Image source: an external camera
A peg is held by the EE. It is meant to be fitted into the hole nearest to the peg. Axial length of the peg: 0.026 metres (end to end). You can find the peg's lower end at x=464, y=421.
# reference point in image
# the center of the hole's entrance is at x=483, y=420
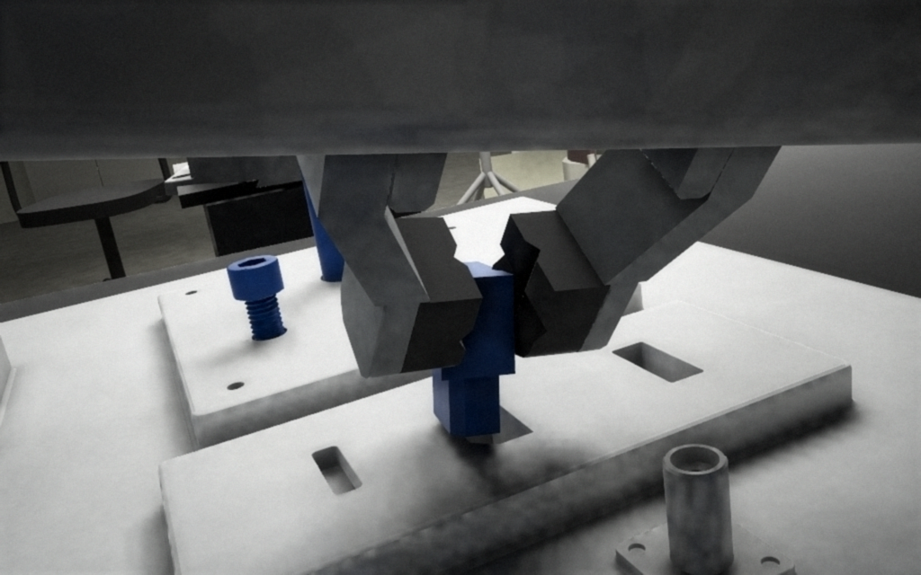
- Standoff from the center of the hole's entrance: 2.1 mm
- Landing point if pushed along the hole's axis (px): x=465, y=431

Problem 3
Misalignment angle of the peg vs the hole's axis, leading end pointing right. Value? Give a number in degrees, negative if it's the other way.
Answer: -7

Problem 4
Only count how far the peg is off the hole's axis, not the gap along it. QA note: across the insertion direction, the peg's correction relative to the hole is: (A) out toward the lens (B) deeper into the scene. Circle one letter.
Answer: B

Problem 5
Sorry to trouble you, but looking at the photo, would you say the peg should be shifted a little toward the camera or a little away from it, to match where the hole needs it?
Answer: away

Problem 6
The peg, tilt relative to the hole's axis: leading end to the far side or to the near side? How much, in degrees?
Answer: Near side, 9 deg

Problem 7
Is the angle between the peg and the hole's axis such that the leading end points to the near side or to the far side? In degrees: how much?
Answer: Near side, 9 deg
